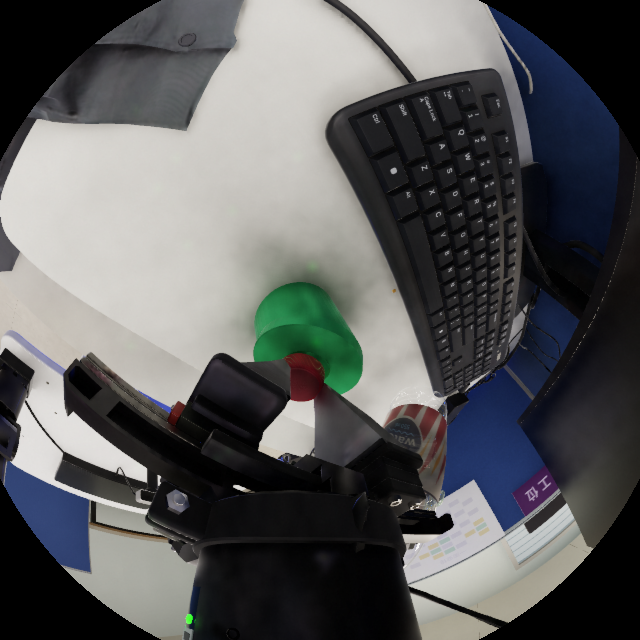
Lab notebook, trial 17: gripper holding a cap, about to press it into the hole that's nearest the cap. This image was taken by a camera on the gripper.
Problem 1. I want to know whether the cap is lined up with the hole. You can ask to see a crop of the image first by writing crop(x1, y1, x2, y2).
crop(240, 290, 360, 410)
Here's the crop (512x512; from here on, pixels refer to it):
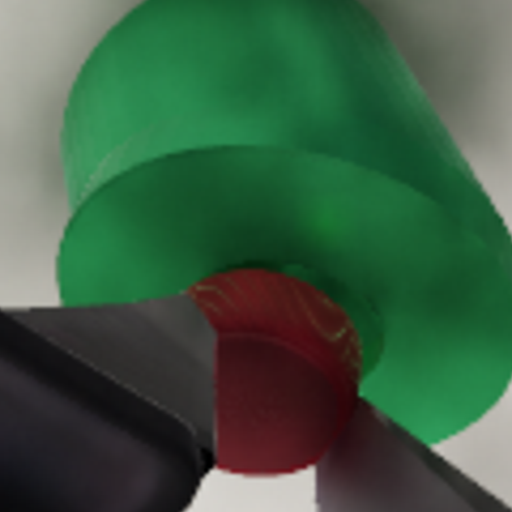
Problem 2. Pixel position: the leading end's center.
(259, 354)
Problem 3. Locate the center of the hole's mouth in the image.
(282, 332)
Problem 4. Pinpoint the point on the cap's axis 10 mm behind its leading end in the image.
(251, 398)
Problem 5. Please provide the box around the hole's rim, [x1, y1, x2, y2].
[183, 261, 384, 394]
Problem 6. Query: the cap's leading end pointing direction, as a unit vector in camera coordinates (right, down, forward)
[0.06, -0.45, 0.89]
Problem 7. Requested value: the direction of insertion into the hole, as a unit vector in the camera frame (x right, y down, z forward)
[0.14, -0.62, 0.77]
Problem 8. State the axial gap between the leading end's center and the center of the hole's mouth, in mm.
13 mm
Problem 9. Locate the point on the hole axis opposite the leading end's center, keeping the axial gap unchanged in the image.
(268, 392)
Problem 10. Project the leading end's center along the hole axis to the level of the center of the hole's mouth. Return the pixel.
(275, 293)
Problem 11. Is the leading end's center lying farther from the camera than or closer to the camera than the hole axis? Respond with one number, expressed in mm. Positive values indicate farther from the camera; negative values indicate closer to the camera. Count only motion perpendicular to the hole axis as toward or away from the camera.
-9
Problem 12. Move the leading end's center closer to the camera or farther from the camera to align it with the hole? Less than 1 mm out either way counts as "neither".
Farther
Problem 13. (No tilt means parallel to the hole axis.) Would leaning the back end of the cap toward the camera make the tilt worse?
Yes
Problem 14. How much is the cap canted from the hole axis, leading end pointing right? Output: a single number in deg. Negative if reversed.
-2
